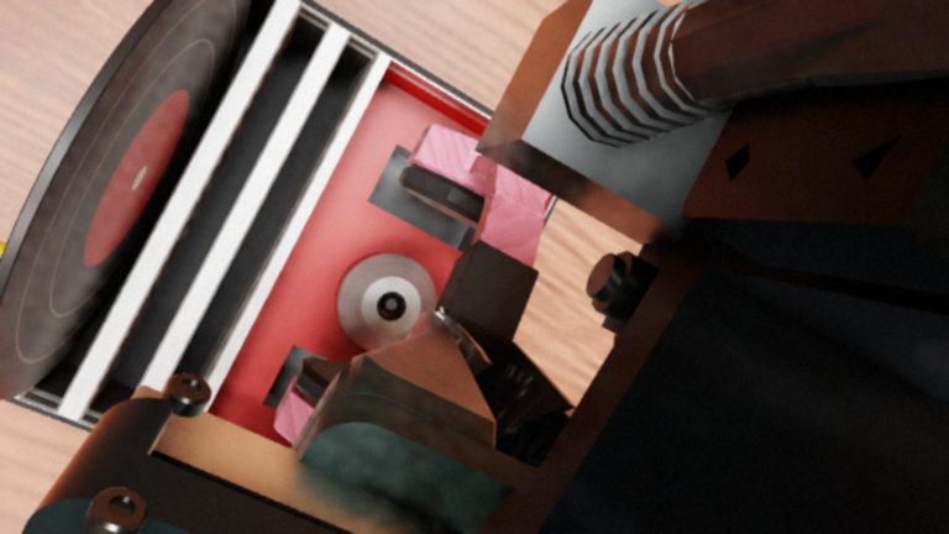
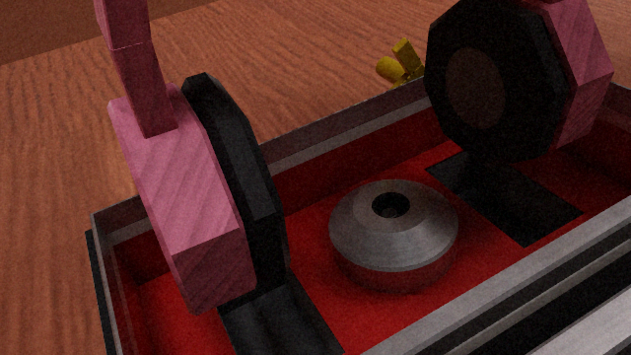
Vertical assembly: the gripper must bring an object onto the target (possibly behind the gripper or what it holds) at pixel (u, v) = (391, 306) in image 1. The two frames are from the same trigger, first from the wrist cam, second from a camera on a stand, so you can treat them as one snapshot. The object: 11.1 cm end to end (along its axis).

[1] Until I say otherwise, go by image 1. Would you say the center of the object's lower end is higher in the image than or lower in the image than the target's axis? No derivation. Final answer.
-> Higher
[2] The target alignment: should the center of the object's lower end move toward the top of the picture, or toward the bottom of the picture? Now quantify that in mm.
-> Down, 5.9 mm
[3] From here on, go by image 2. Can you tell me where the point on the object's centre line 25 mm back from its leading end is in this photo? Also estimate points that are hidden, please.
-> (370, 118)
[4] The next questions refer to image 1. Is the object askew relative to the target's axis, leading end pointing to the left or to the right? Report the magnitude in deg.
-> Right, 6°
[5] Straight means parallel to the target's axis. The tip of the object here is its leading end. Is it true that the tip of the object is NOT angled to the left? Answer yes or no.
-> yes
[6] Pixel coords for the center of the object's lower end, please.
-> (404, 292)
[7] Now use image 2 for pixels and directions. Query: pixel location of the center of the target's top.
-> (390, 204)
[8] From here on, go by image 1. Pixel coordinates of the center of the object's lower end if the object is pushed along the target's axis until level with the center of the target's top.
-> (399, 290)
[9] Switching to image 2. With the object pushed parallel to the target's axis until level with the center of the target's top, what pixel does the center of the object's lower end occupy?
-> (371, 214)
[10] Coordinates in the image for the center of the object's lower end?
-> (368, 193)
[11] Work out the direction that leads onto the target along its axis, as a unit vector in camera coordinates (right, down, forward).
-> [0.15, 0.76, 0.63]
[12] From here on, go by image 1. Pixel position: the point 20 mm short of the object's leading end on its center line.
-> (410, 301)
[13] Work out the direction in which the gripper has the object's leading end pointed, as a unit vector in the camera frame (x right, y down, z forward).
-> [-0.20, -0.10, 0.97]
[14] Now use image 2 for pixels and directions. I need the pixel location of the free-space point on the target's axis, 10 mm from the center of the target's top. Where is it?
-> (388, 178)
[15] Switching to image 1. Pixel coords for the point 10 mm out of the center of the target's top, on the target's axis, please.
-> (397, 310)
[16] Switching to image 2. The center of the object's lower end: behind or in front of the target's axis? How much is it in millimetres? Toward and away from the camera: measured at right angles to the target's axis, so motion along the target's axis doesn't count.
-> In front, 3.4 mm
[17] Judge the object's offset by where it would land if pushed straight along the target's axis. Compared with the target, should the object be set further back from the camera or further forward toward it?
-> Further back
